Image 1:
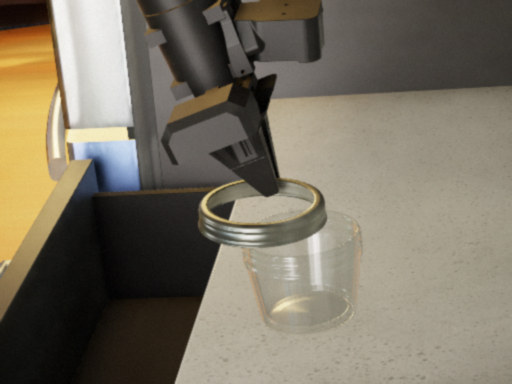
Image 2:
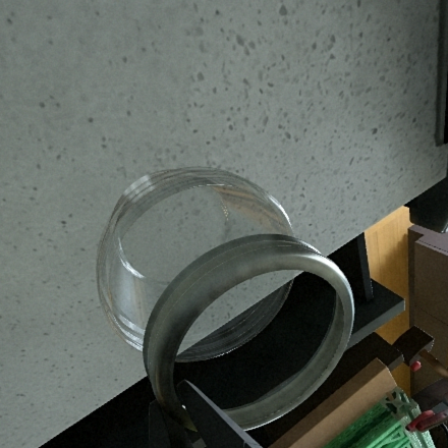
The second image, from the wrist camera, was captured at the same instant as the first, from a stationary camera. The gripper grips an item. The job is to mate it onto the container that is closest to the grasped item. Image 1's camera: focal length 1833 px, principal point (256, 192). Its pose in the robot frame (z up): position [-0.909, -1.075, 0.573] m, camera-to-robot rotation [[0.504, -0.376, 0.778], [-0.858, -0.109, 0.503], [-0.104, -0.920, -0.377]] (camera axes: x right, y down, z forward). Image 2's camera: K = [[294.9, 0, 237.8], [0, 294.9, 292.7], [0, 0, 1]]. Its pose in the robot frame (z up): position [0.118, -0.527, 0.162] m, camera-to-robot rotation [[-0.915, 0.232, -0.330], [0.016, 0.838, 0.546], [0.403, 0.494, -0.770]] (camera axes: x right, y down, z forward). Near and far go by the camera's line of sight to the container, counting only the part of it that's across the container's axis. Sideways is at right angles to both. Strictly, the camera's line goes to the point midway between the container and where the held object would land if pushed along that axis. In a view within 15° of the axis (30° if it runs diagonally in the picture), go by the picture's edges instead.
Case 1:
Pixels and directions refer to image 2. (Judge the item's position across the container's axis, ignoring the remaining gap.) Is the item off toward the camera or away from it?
away
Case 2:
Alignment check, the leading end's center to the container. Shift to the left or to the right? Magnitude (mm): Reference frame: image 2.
1.1 mm left
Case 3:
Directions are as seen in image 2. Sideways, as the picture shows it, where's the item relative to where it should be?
Too far right
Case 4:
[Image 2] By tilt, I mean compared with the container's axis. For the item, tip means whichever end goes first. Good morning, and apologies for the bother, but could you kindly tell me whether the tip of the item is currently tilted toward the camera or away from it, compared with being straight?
Away
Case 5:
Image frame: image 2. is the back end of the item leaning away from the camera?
no
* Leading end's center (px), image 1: (262, 221)
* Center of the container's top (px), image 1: (300, 232)
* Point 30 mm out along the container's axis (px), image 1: (296, 192)
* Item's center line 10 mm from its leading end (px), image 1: (261, 207)
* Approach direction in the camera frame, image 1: [0.10, 0.92, 0.38]
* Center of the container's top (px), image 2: (211, 284)
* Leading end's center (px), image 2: (250, 334)
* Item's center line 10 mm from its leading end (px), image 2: (261, 348)
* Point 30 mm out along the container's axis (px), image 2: (242, 328)
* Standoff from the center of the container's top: 10.8 mm
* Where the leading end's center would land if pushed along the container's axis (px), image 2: (240, 320)
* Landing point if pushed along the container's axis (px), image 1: (264, 235)
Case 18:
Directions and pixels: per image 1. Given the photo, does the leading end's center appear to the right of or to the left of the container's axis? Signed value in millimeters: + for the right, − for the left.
-25.4
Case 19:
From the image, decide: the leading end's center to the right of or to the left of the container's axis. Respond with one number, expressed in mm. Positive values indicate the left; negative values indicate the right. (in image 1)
25.4
